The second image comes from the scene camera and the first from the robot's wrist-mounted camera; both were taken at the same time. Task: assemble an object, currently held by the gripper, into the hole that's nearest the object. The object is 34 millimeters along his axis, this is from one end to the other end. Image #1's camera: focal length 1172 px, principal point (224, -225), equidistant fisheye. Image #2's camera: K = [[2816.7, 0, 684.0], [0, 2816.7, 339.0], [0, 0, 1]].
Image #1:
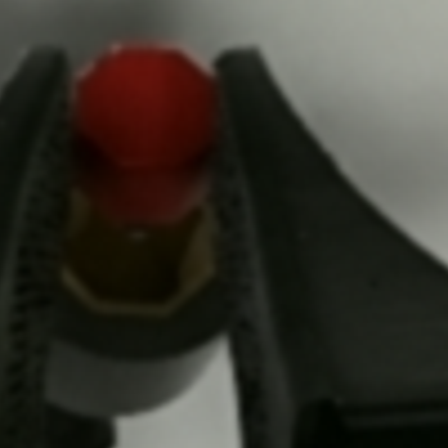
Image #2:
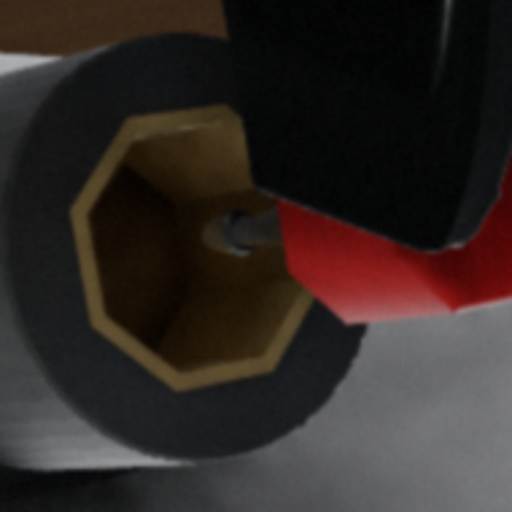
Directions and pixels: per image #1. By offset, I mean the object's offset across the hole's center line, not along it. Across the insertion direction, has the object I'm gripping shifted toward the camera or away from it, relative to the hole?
It has shifted toward the camera.

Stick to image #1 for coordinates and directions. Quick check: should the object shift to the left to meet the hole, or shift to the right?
It should shift to the left.

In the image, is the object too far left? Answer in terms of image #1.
No

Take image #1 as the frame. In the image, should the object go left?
Yes

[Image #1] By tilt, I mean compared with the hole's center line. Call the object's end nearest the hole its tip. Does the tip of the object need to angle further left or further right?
Further left

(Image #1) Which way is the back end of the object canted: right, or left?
It's canted left.
